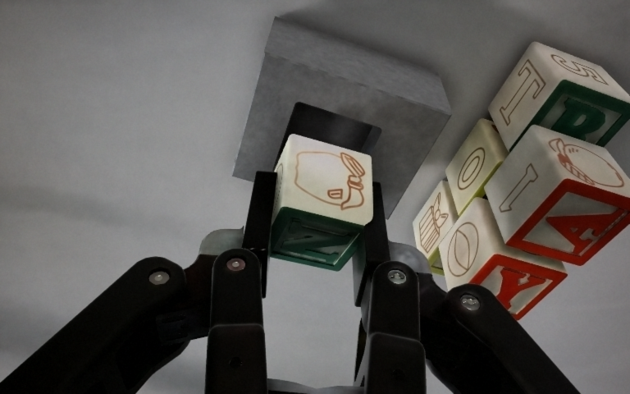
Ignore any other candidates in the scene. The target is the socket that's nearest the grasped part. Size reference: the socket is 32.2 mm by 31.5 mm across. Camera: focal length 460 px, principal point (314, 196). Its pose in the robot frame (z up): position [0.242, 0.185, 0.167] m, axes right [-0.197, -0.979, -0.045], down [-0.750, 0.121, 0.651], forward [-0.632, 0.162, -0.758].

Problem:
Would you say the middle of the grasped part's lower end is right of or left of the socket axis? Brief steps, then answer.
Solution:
Leading end at (317, 170), socket at (325, 151)
Gap along the axis ≈ 5.1 mm
Pushed straight in, it lands at (318, 161)
Its miss has a component of 6.1 px left
Scale that way ≈ 2.76 px/mm
Offset = 6.1 / 2.76 = 2.2 mm
So: Left

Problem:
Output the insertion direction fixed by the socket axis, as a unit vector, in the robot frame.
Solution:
[0.00, 0.00, -1.00]

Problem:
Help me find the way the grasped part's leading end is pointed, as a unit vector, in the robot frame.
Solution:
[0.21, -0.05, -0.98]

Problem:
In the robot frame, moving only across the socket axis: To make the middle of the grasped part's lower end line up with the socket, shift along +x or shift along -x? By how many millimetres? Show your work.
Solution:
Move right ≈ 2.2 mm, along [-0.23, -0.97, 0.00]
Move farther from the camera ≈ -4.7 mm, along [-0.97, 0.23, 0.00]
x: 2.2 × -0.23 + -4.7 × -0.97 = 4.1 mm
So: 4.1 mm +x

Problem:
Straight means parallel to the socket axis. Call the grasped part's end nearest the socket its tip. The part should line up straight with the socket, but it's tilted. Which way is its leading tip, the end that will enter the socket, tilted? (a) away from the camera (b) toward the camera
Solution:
b

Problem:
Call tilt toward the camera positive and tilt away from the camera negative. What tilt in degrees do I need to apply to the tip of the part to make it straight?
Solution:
-12°

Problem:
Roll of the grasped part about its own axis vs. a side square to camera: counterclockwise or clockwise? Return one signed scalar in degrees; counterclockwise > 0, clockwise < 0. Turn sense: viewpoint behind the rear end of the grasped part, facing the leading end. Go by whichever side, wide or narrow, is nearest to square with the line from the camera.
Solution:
-17

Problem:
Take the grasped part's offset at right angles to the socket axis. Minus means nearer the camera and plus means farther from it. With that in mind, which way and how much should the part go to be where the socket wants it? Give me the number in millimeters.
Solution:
-4.7 mm

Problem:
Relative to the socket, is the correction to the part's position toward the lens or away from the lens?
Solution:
Toward the lens

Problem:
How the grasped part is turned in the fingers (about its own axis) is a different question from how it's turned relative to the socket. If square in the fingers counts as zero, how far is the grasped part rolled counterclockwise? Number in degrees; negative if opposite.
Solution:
-14
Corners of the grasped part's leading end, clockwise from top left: (290, 131), (373, 154), (340, 202), (267, 184)
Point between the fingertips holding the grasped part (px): (315, 198)
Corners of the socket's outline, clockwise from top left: (296, 100), (383, 128), (349, 195), (271, 172)
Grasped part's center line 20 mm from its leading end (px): (315, 216)
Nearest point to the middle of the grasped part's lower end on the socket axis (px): (324, 160)
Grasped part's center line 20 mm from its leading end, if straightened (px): (315, 207)
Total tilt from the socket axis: 12°
